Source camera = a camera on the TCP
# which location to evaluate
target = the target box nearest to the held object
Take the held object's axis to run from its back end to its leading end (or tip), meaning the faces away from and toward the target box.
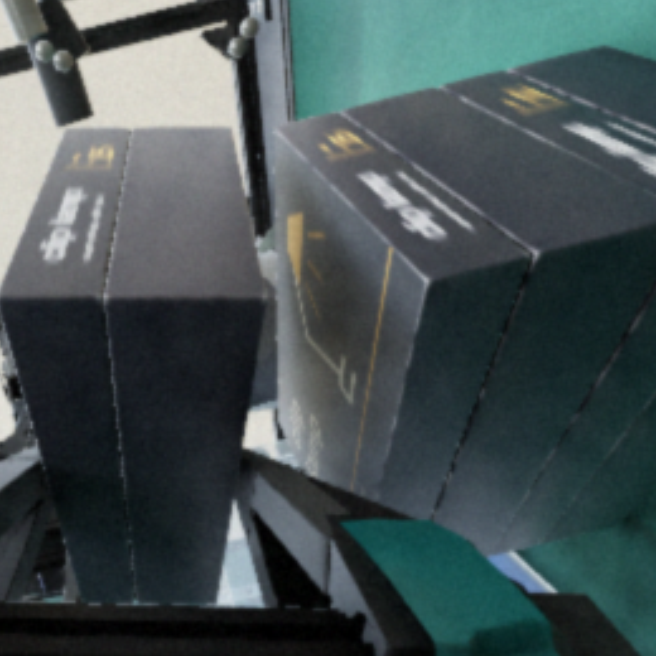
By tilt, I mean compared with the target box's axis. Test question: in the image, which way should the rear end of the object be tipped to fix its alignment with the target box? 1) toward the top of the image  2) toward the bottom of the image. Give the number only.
2
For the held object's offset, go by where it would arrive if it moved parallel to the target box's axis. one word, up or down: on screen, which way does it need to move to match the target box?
down
